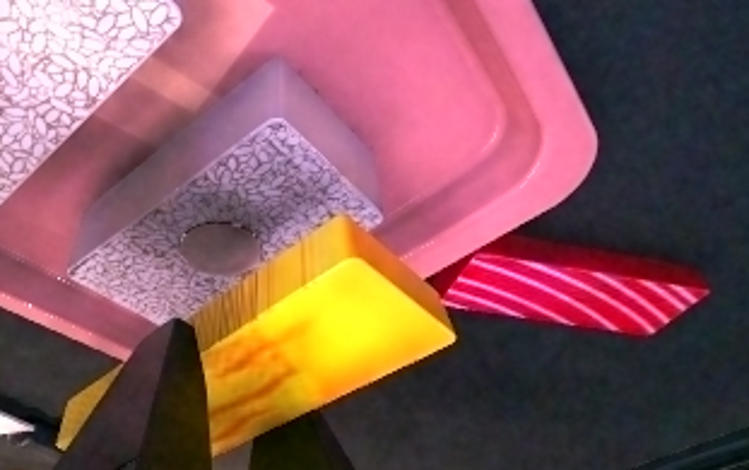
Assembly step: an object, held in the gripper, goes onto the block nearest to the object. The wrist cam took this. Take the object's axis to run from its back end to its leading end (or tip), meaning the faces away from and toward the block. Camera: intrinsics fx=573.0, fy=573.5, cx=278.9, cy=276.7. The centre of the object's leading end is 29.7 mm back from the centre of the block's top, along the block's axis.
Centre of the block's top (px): (217, 251)
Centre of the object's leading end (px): (231, 352)
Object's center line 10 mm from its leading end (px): (228, 399)
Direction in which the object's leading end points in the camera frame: [0.00, -0.73, 0.68]
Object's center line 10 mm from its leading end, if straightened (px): (229, 401)
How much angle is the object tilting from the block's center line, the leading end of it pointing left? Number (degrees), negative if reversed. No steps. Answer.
-1
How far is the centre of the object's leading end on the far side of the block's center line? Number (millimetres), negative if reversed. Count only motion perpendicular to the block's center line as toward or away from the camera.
-5.7
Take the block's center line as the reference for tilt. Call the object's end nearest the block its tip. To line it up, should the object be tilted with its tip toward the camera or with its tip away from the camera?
Tilt it 5° with its tip toward the camera.
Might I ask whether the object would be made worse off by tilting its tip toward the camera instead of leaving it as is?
No
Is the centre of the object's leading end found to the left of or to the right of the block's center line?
Right
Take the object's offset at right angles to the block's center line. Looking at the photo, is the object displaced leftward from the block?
No
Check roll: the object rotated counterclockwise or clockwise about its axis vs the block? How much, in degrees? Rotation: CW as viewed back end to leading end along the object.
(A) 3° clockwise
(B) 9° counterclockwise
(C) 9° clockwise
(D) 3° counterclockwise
D
